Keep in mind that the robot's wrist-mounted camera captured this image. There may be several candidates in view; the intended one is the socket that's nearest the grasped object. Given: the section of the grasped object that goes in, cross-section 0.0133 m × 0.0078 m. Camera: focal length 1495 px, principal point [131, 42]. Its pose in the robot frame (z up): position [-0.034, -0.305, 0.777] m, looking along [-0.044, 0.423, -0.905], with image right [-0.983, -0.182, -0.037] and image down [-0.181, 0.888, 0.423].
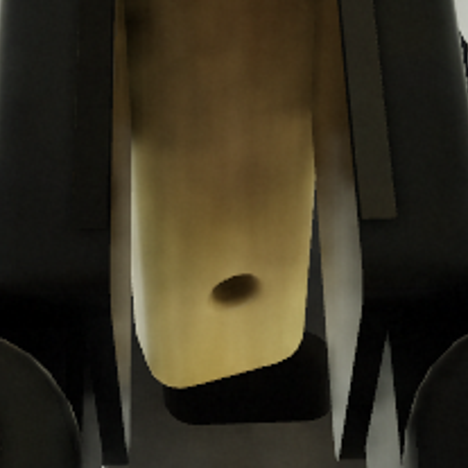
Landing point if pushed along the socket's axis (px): [219, 379]
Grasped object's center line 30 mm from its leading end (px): [219, 99]
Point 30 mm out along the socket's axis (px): [254, 139]
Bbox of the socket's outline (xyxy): [162, 330, 335, 425]
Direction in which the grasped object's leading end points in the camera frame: [0.04, 0.71, 0.70]
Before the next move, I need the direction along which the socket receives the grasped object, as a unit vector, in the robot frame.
[-0.20, 0.92, -0.33]
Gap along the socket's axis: 5 mm
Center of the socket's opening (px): [248, 376]
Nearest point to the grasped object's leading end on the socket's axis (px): [249, 344]
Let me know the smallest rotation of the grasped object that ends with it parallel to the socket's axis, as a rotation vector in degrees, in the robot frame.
[0, 0, 0]
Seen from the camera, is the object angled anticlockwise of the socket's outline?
Yes
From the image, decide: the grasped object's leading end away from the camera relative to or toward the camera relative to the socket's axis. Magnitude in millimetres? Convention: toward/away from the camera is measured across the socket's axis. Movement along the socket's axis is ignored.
0 mm
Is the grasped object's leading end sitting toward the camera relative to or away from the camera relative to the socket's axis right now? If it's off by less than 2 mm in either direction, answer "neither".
neither
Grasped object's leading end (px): [219, 347]
